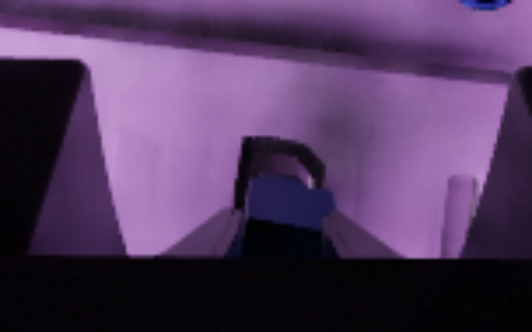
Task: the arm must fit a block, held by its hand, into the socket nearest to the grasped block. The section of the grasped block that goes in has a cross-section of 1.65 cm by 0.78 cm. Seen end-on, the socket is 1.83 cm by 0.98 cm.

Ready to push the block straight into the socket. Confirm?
No. Turn the block 4 degrees anticlockwise, as seen from its rear end. Move the block 2.0 mm away from the viewer. Then slide it straight in.
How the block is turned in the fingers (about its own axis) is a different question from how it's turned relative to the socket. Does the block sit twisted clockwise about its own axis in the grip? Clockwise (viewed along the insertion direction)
yes
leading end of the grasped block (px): (278, 229)
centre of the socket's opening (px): (279, 211)
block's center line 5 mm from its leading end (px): (278, 242)
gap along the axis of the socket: 12.2 mm
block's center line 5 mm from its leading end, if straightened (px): (277, 243)
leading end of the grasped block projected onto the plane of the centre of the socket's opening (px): (279, 199)
